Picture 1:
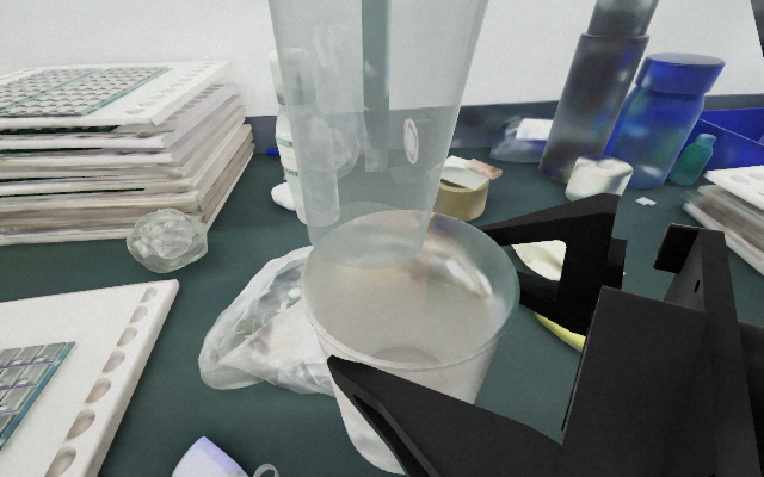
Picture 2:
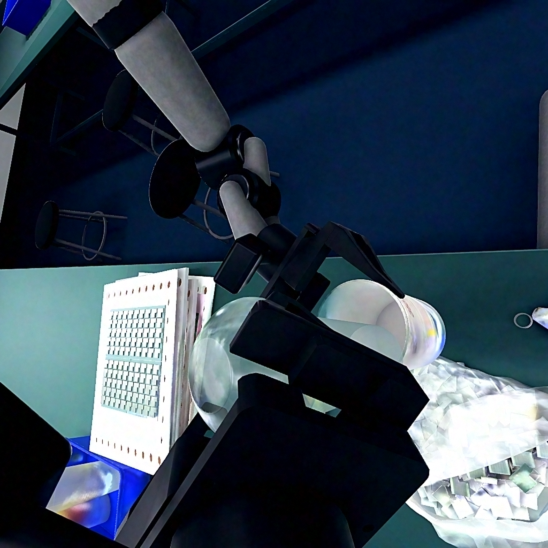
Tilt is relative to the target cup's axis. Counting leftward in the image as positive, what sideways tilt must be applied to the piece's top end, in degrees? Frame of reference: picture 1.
6°

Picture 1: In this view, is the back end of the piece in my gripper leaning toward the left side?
No

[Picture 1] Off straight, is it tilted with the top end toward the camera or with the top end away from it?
Top away

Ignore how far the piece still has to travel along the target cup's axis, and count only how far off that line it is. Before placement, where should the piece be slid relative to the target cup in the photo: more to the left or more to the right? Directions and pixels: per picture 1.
It should be slid more to the right.

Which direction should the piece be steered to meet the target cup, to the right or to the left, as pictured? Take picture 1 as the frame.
It should be steered to the right.

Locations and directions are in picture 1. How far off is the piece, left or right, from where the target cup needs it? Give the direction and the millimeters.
16.9 mm left

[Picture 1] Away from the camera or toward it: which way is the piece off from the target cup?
away

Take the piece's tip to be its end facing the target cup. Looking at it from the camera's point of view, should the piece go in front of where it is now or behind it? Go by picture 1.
front

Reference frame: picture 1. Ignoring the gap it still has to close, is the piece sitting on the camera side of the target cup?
No
